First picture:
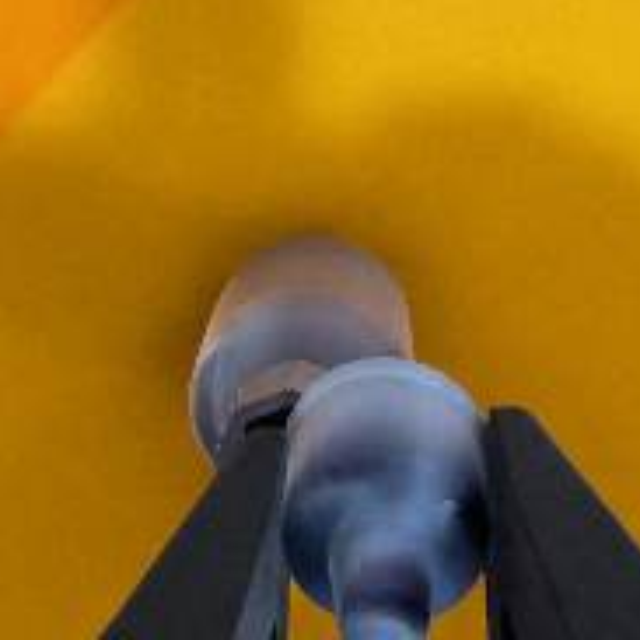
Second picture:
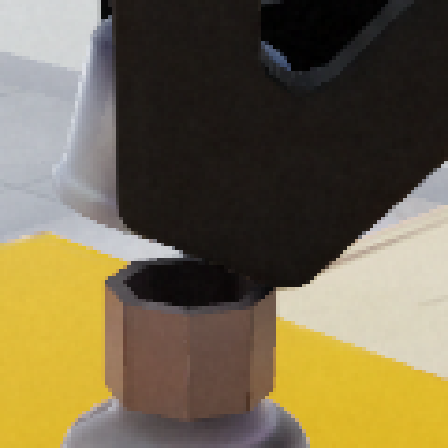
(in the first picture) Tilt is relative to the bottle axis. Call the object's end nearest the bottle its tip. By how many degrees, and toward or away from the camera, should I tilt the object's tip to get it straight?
12 degrees, away from the camera.
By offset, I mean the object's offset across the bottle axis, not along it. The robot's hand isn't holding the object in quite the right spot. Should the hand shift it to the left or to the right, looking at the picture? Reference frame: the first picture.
It should shift it to the left.
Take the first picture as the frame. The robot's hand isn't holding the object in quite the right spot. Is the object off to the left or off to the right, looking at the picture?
It's off to the right.
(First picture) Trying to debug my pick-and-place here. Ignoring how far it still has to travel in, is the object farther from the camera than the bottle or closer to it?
Closer
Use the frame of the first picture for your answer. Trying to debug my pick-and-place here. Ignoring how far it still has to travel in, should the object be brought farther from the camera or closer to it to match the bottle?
Farther
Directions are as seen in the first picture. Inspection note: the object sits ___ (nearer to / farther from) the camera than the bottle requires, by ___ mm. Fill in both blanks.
Nearer to, 3.6 mm
